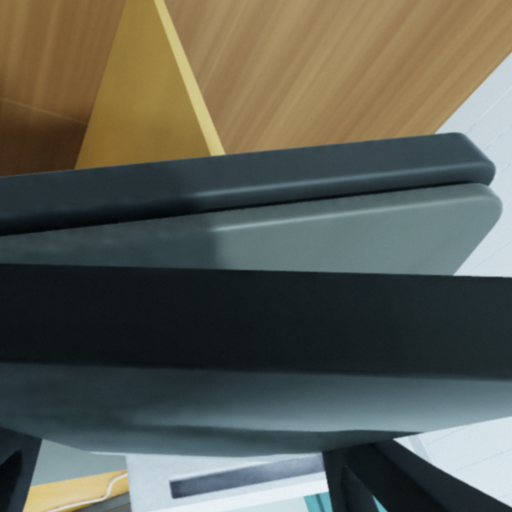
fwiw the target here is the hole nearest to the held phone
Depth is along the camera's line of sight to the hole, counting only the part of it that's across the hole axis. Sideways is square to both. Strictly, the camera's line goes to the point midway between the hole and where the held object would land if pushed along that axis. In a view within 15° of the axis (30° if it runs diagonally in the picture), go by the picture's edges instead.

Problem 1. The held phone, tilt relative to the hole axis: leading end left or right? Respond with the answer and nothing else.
left
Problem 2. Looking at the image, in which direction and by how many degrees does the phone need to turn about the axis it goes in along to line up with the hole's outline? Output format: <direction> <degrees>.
counterclockwise 12.4
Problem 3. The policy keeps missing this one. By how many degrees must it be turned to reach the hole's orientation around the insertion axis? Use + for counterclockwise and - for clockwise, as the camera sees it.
12.4°
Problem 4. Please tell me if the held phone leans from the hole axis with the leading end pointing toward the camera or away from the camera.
away
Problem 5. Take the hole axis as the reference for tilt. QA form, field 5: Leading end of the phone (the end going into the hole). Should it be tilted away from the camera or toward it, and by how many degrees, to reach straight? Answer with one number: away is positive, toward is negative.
-14.1°
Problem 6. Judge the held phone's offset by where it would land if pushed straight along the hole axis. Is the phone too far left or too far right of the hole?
left
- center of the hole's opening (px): (250, 473)
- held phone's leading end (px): (182, 446)
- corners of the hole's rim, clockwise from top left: (168, 476), (324, 449), (332, 470), (171, 499)
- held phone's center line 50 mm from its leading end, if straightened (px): (185, 397)
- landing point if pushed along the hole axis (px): (181, 464)
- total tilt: 14.5 degrees
